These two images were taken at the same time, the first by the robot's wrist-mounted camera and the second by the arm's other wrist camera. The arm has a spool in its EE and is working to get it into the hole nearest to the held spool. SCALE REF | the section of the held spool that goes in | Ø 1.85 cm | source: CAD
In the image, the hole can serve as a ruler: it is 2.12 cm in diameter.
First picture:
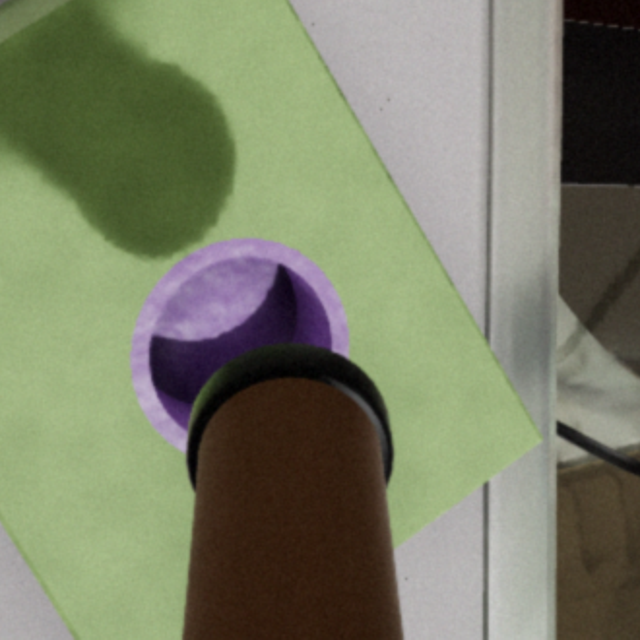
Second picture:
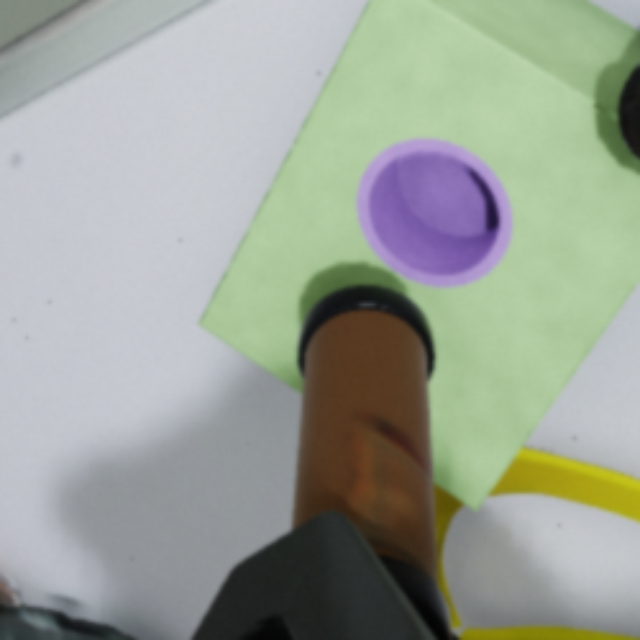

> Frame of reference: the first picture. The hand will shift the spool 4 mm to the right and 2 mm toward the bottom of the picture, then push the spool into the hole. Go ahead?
No. Tilt the spool's rear end 13 degrees to the right and 14 degrees toward the top of the picture, pivoting on its leading end. Then make that move, and guide it straight in.
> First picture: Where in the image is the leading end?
(289, 431)
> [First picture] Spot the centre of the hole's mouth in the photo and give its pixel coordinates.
(241, 351)
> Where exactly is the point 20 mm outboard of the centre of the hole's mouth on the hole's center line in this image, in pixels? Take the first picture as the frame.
(287, 404)
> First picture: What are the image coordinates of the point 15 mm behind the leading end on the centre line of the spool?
(293, 532)
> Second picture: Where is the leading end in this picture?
(365, 340)
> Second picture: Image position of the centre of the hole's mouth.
(432, 213)
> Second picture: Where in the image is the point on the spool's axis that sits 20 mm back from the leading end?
(367, 432)
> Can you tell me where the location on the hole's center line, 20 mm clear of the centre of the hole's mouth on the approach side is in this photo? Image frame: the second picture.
(395, 269)
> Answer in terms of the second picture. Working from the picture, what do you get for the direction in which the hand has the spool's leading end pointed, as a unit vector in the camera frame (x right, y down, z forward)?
[0.04, -0.38, 0.92]
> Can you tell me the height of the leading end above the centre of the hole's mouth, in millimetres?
34
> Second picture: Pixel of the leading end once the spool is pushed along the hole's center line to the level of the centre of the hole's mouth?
(433, 237)
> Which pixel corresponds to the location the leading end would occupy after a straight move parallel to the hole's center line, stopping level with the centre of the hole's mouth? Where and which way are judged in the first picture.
(210, 335)
